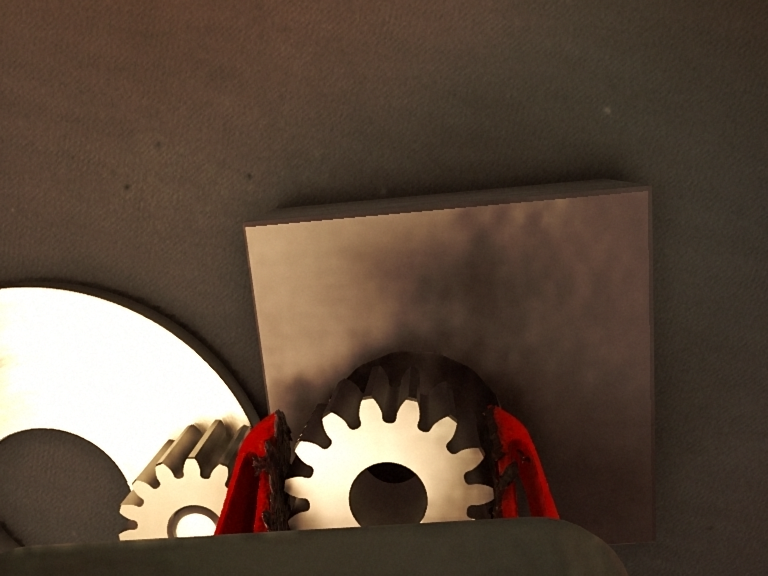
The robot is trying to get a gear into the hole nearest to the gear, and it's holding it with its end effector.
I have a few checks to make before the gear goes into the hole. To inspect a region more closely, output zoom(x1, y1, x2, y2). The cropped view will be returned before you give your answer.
zoom(180, 216, 540, 576)
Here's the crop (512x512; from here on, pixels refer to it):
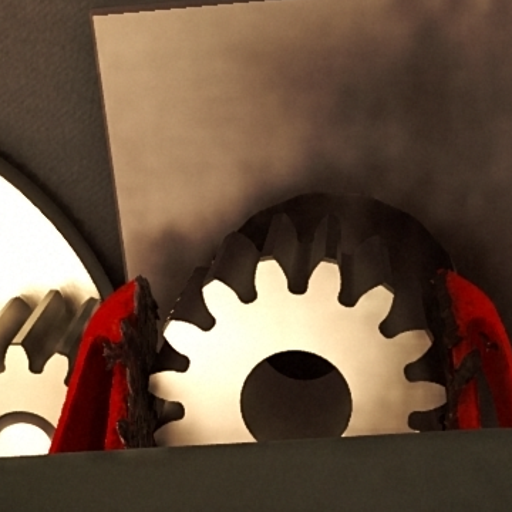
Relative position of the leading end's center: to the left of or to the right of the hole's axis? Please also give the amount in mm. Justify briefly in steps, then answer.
Leading end at (303, 335), hole at (332, 319)
Gap along the axis ≈ 8.1 mm
Pushed straight in, it lands at (304, 315)
Its miss has a component of 27.6 px left
Scale that way ≈ 5.75 px/mm
Offset = 27.6 / 5.75 = 4.8 mm
Final answer: 4.8 mm left
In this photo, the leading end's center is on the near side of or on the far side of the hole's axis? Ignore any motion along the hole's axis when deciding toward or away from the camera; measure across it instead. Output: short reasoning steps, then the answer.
Leading end at (303, 335), hole at (332, 319)
Gap along the axis ≈ 8.1 mm
Pushed straight in, it lands at (304, 315)
Its miss has a component of 3.9 px to the near side
Scale that way ≈ 5.36 px/mm
Offset = 3.9 / 5.36 = 0.7 mm
Final answer: near side
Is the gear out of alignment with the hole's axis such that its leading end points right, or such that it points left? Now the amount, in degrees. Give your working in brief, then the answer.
Leading end at (303, 335)
20 mm back along its center line: (297, 387)
If it were straight, that would be at (301, 397)
The difference has a component of 3.6 px left
At about 6.92 px/mm, that's 3.6 / 6.92 = 0.5 mm
Its rear end leans asin(0.5 / 20) = 1° that way, so its leading end points right
Final answer: 1 deg right
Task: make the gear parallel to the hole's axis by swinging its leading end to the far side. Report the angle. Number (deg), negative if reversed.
-4
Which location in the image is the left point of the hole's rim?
(199, 317)
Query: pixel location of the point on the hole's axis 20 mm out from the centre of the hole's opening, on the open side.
(333, 375)
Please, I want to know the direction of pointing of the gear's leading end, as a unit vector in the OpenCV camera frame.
[0.06, -0.13, 0.99]
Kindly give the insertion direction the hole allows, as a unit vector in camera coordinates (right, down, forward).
[0.03, -0.20, 0.98]
